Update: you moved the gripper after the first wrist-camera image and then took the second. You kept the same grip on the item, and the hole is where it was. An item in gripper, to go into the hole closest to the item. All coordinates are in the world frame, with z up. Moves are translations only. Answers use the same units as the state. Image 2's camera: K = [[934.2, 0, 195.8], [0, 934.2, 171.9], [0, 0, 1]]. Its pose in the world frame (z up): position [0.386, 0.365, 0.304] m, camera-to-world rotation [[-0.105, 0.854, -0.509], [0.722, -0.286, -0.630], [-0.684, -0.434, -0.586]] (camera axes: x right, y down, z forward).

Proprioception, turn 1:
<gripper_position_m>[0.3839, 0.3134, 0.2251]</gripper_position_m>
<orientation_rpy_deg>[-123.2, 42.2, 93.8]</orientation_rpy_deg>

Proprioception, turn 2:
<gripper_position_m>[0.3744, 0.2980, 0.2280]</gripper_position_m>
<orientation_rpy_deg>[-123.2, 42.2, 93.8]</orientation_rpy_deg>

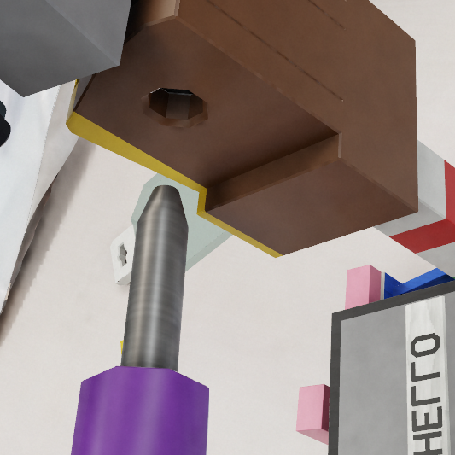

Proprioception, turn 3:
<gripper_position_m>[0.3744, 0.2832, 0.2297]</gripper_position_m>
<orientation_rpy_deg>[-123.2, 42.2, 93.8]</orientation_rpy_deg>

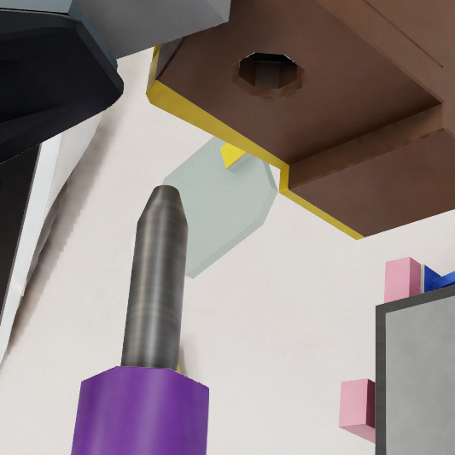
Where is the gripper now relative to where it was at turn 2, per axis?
[0.0000, -0.0148, 0.0017]

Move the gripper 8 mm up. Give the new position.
[0.3744, 0.2832, 0.2377]
